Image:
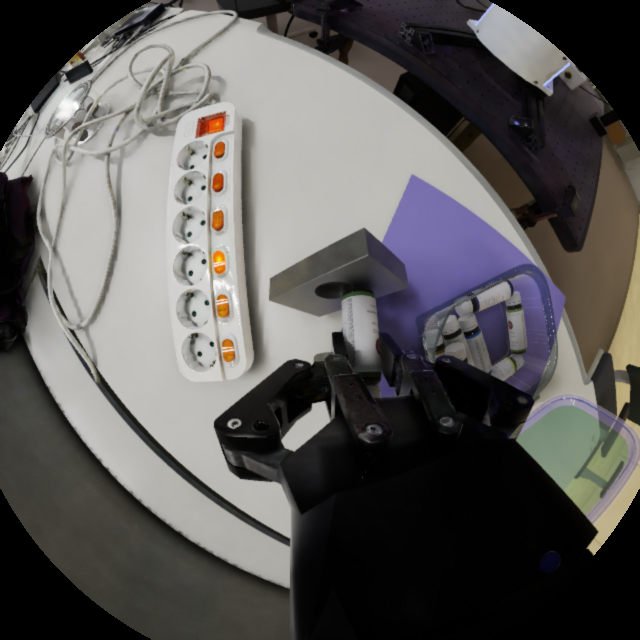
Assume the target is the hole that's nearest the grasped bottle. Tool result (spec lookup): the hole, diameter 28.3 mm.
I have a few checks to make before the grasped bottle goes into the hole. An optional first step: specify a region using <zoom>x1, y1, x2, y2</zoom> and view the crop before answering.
<zoom>250, 260, 410, 420</zoom>
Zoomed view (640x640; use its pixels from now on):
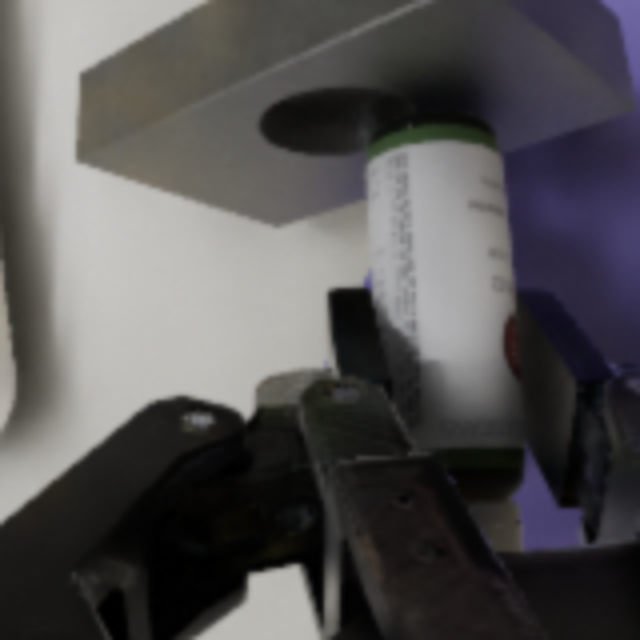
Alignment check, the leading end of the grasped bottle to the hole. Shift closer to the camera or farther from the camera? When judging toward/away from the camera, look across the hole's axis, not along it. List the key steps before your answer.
Leading end at (431, 132), hole at (338, 123)
Gap along the axis ≈ 1.9 mm
Pushed straight in, it lands at (430, 123)
Its miss has a component of 6.8 px farther from the camera
Scale that way ≈ 2.36 px/mm
Offset = 6.8 / 2.36 = 2.9 mm
So: closer
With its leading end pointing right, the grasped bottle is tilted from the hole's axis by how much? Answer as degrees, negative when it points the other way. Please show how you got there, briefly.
Leading end at (431, 132)
50 mm back along its center line: (450, 413)
If it were straight, that would be at (456, 412)
The difference has a component of 6.0 px left
At about 6.08 px/mm, that's 6.0 / 6.08 = 1.0 mm
Its back end leans asin(1.0 / 50) = 1° that way, so its leading end points right
So: 1
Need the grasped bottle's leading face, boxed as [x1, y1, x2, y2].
[368, 105, 494, 156]
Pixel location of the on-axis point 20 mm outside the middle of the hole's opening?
(345, 230)
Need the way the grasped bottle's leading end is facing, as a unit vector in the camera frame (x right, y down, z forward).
[-0.02, -0.95, 0.31]
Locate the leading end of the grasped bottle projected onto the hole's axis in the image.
(339, 133)
